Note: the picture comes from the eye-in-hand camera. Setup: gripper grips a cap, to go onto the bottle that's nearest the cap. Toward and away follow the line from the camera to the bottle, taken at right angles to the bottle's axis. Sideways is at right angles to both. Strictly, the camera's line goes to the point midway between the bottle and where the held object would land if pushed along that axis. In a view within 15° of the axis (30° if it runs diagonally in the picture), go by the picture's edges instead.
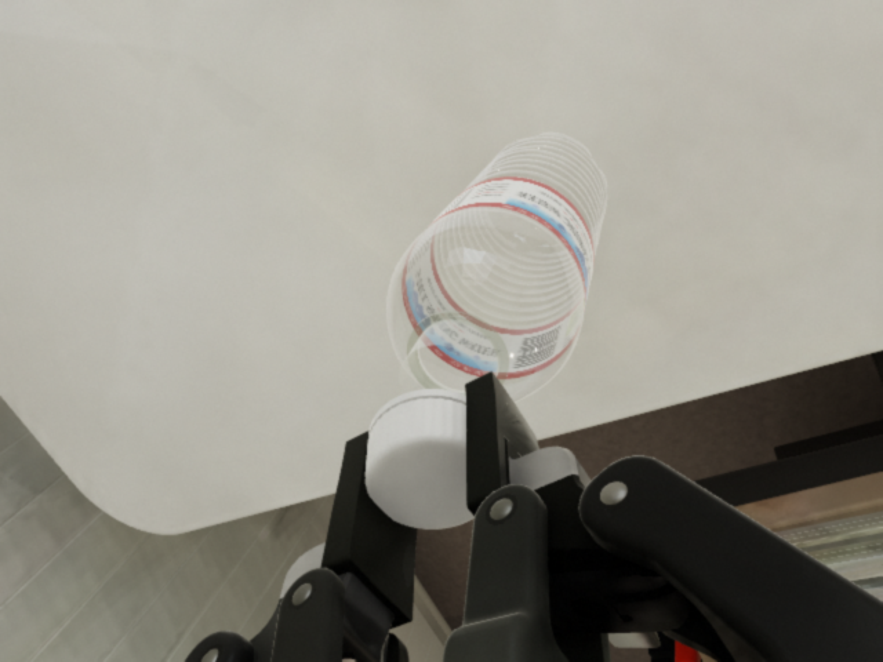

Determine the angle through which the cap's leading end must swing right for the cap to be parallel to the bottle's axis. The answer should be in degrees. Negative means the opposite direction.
18
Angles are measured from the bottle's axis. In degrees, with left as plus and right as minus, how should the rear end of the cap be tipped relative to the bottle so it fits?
+18°
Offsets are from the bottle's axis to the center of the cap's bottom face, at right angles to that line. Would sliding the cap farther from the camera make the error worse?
No
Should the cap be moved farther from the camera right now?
Yes
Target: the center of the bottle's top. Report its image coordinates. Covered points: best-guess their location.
[456, 360]
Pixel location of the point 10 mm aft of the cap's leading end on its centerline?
[431, 470]
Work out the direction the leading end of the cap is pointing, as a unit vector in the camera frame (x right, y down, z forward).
[-0.02, -0.55, 0.83]
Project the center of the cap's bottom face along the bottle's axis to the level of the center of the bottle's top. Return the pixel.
[473, 353]
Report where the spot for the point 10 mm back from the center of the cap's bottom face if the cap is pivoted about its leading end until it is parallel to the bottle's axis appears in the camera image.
[417, 465]
